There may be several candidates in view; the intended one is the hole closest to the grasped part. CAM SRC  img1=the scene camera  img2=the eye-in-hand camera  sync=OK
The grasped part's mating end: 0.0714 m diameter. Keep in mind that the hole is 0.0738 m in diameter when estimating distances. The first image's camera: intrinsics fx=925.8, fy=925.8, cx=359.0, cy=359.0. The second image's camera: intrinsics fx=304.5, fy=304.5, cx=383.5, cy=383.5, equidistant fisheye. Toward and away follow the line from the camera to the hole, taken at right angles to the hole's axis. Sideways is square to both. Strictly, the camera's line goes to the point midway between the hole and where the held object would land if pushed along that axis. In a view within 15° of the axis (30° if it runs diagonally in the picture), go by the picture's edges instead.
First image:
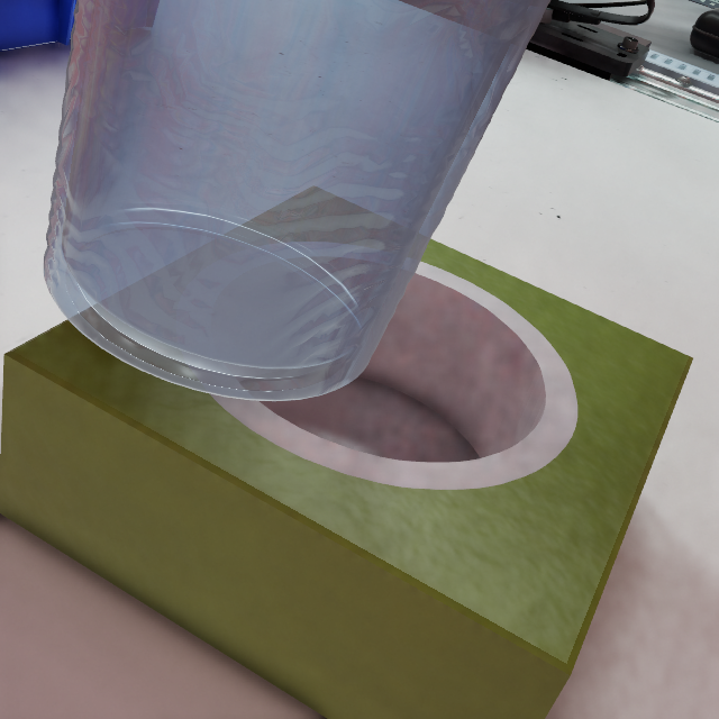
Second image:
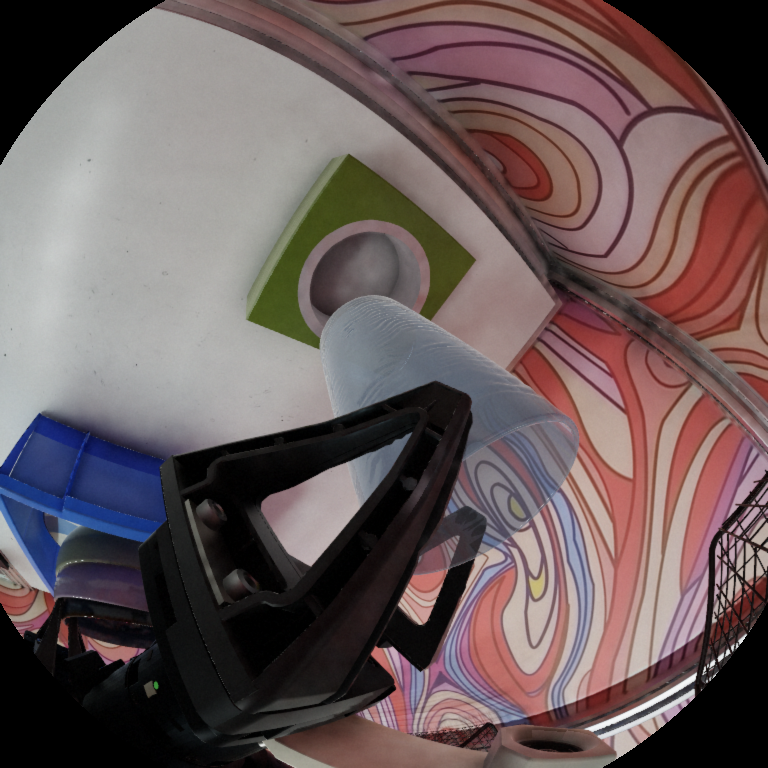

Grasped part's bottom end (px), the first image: (214, 303)
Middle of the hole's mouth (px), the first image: (382, 345)
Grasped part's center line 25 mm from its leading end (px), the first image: (248, 193)
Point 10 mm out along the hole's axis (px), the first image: (394, 307)
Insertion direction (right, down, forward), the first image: [-0.24, 0.80, 0.55]
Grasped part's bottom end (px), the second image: (369, 343)
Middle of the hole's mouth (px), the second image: (368, 289)
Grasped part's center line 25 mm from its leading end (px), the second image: (380, 359)
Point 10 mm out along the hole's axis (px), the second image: (373, 294)
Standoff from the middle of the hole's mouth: 4.8 mm
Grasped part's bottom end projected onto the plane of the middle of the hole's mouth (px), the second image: (366, 339)
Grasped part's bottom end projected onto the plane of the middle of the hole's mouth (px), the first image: (210, 322)
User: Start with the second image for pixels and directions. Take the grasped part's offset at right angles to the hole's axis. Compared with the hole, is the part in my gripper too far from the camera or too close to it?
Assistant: It's too far from the camera.
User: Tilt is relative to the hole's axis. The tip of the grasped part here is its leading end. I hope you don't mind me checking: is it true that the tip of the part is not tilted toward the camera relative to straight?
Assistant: Yes
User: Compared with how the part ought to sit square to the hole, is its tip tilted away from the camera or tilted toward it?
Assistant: Away from the camera
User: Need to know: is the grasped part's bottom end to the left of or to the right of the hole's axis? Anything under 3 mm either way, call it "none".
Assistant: Left
